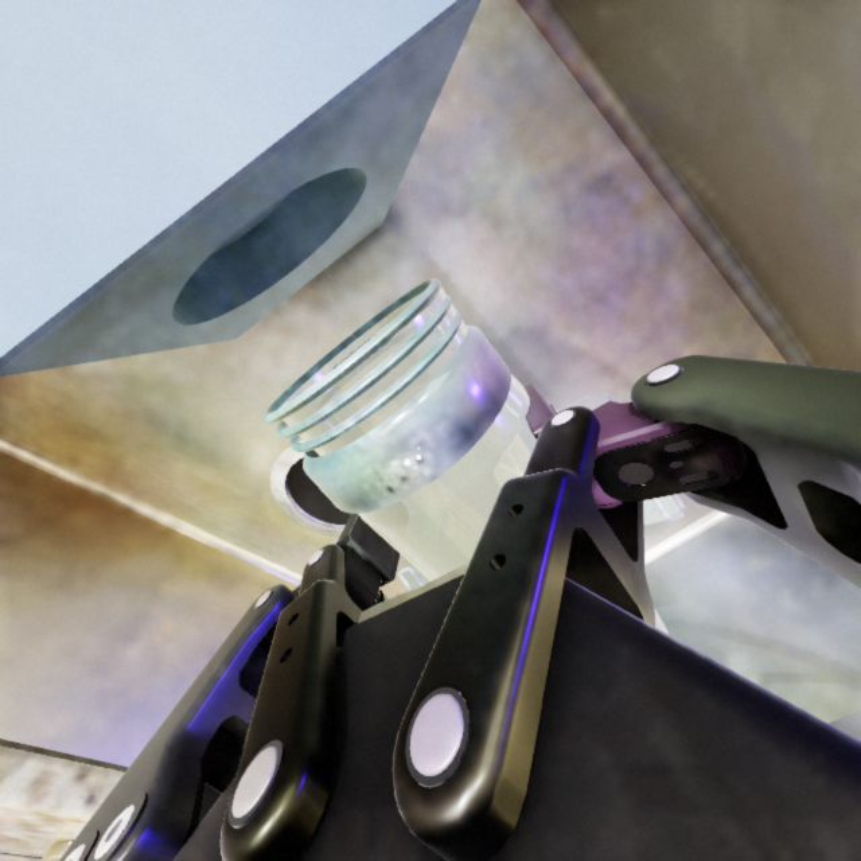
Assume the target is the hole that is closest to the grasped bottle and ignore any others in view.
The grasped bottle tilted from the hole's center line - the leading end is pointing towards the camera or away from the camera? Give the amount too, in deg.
0 degrees
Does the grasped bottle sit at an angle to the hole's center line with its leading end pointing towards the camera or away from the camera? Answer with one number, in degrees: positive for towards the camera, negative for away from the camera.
0
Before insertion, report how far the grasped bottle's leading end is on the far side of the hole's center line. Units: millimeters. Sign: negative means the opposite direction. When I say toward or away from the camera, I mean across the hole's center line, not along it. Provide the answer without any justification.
-14
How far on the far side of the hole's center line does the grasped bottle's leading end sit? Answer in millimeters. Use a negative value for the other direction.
-14
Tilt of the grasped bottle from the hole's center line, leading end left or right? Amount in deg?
0 degrees
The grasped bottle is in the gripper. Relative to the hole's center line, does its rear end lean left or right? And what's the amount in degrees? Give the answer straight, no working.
0 degrees
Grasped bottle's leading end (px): (347, 344)
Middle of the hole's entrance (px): (277, 254)
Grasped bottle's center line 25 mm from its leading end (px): (400, 408)
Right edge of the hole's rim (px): (366, 184)
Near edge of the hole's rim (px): (249, 219)
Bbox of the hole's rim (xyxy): [172, 168, 366, 325]
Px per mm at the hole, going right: 3.5
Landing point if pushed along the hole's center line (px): (265, 244)
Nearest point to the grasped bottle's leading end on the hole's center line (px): (347, 340)
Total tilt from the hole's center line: 1 degree
